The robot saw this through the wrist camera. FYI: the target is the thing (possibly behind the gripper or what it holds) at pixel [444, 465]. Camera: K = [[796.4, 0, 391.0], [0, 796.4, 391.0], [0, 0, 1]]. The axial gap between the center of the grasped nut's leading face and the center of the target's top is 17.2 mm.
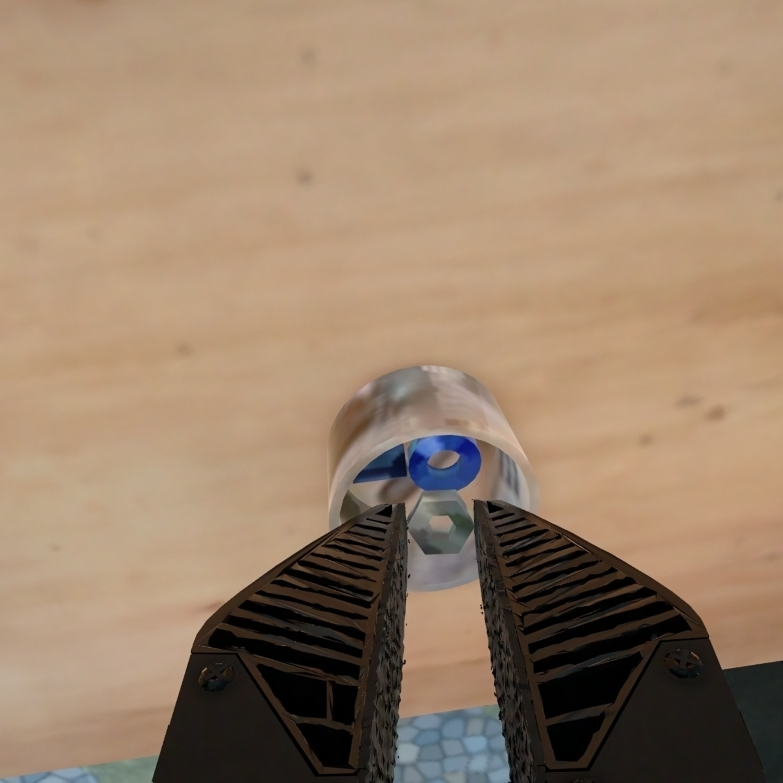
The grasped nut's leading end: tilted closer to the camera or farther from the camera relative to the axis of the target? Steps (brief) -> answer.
Leading end at [440, 516]
10 mm back along its center line: [441, 540]
If it were straight, that would be at [447, 551]
The difference has a component of 10.2 px closer to the camera
At about 3.99 px/mm, that's 10.2 / 3.99 = 2.6 mm
Its back end leans asin(2.6 / 10) = 15° that way, so its leading end points farther from the camera
Answer: Farther
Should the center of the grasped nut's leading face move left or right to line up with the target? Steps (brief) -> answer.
Leading end at [440, 516], target at [444, 465]
Gap along the axis ≈ 17.2 mm
Pushed straight on, it lands at [429, 464]
Its miss has a component of 14.7 px left
Scale that way ≈ 4.63 px/mm
Offset = 14.7 / 4.63 = 3.2 mm
Answer: Right
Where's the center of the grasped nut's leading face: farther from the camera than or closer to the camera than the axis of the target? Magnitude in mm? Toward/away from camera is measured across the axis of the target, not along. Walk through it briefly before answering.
Leading end at [440, 516], target at [444, 465]
Gap along the axis ≈ 17.2 mm
Pushed straight on, it lands at [429, 464]
Its miss has a component of 4.3 px closer to the camera
Scale that way ≈ 3.68 px/mm
Offset = 4.3 / 3.68 = 1.2 mm
Answer: 1.2 mm closer
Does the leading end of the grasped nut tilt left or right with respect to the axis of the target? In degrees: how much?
4 degrees right
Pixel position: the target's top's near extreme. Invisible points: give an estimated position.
[438, 435]
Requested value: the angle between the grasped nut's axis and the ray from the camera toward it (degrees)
27
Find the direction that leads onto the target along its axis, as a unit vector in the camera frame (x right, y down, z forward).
[-0.08, -0.52, 0.85]
